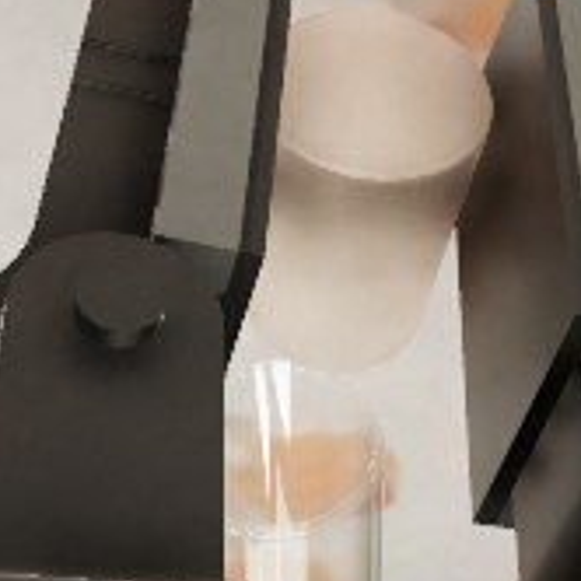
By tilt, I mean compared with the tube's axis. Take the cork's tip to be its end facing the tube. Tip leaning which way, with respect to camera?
Away from the camera.

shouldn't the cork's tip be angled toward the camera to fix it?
yes

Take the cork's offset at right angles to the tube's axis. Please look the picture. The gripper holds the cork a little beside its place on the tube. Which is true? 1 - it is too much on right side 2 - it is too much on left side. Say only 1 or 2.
1

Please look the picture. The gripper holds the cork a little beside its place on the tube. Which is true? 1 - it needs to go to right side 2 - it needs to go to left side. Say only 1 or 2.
2

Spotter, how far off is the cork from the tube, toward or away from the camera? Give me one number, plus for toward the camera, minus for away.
-7 mm

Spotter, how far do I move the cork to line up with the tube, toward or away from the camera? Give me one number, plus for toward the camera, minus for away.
+7 mm

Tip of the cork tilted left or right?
Left

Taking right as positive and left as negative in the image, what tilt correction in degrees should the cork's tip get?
6°
